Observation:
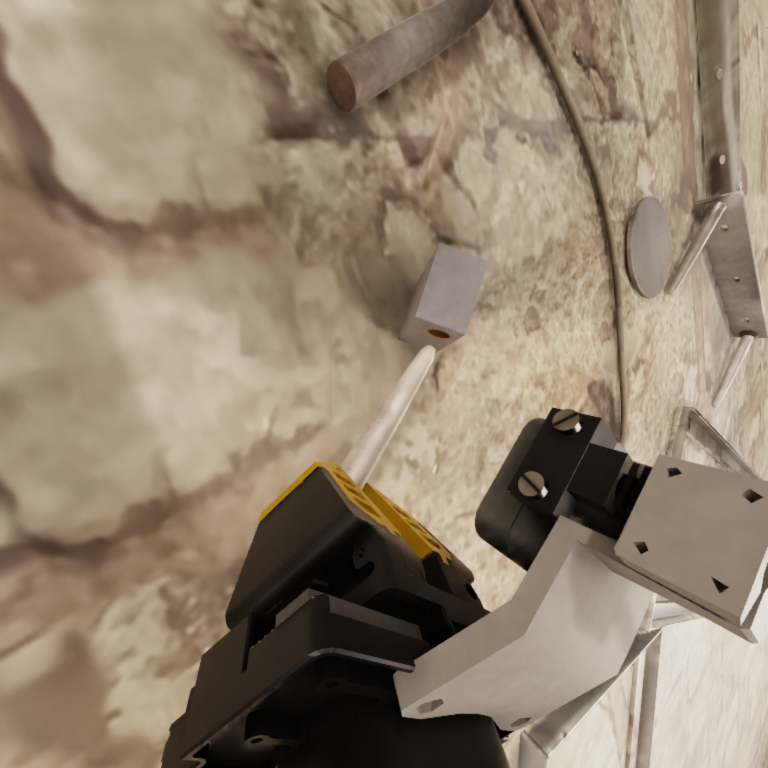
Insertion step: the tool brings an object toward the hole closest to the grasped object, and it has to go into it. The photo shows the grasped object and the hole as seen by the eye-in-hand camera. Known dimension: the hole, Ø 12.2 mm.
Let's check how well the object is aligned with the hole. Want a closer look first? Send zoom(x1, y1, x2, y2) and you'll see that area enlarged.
zoom(370, 300, 480, 410)
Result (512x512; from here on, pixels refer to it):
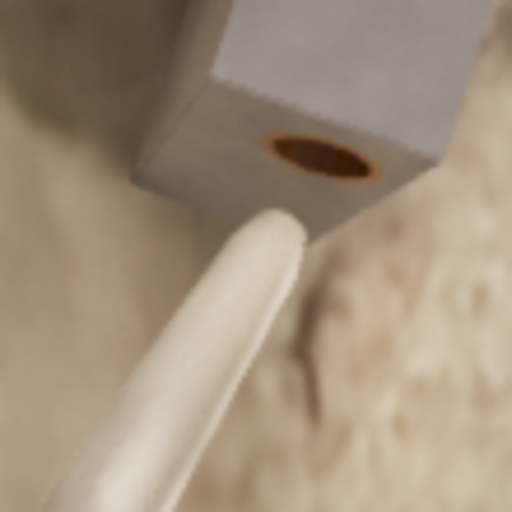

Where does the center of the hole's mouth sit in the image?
(321, 158)

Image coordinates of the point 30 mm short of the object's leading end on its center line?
(159, 423)

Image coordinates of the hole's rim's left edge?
(272, 143)

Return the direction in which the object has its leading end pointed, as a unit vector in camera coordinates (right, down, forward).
[0.53, -0.82, 0.23]

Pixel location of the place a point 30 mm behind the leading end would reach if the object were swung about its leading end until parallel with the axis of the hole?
(211, 454)

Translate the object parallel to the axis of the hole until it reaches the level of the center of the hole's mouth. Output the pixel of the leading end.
(304, 161)

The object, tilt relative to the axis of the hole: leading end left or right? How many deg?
Right, 13.2°

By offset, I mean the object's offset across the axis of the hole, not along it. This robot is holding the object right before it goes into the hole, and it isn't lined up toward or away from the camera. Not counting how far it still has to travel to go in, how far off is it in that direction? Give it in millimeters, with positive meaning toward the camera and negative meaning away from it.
-3.2 mm

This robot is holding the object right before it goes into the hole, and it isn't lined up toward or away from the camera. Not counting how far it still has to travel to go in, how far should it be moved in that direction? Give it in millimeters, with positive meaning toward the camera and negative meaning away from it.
+3.2 mm

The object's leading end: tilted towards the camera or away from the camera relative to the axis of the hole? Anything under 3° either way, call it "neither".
Away
